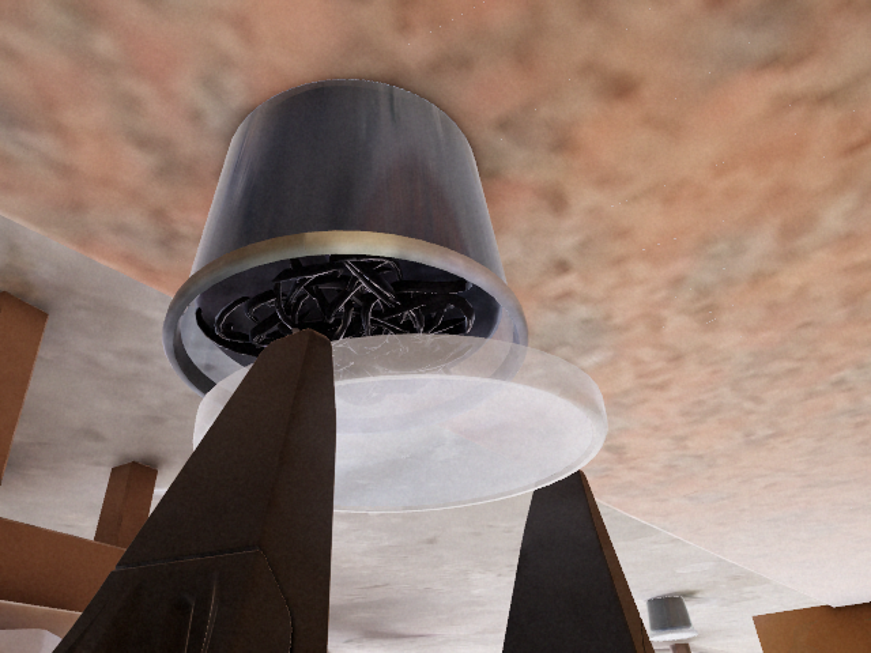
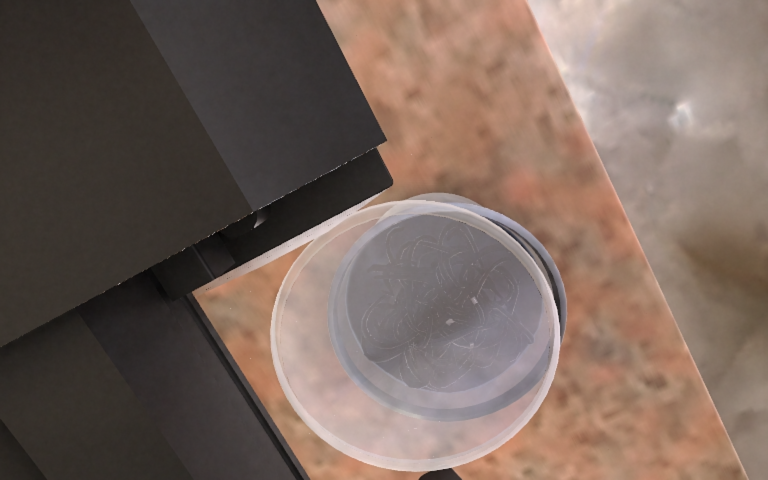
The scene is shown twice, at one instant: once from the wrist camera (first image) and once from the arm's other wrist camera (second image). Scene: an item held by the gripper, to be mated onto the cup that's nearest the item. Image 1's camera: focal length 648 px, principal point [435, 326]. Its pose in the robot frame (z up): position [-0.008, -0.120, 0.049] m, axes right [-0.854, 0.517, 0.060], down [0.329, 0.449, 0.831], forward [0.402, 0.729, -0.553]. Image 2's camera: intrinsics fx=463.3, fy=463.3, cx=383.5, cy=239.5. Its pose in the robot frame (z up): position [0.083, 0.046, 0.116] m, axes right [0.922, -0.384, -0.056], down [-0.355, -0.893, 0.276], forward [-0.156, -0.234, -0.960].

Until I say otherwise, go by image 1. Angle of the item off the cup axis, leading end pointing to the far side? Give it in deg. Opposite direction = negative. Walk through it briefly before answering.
If it were straight, the item would be seen about 65° from end-on
It's seen about 69° from end-on
Its tail end leans 69 - 65 = 4° to the far side, so its leading end points to the near side
Answer: -4
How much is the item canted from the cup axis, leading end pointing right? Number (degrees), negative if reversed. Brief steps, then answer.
Leading end at [403, 431]
10 mm back along its center line: [405, 478]
If it were straight, that would be at [405, 477]
The difference has a component of 0.1 px right
At about 4.99 px/mm, that's 0.1 / 4.99 = 0.0 mm
Its tail end leans asin(0.0 / 10) = 0° that way
Answer: 0
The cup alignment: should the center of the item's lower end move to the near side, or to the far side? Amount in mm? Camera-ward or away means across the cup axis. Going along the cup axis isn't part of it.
0.0 mm
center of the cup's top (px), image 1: [351, 362]
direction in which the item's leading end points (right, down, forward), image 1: [-0.06, -0.86, 0.50]
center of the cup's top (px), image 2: [445, 321]
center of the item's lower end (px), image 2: [412, 338]
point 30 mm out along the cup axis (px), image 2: [453, 371]
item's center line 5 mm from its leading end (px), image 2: [413, 345]
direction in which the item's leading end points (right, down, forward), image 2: [0.05, -0.22, 0.97]
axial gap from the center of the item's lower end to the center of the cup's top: 16.8 mm
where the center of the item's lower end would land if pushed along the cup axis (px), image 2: [412, 313]
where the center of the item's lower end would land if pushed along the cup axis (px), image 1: [401, 362]
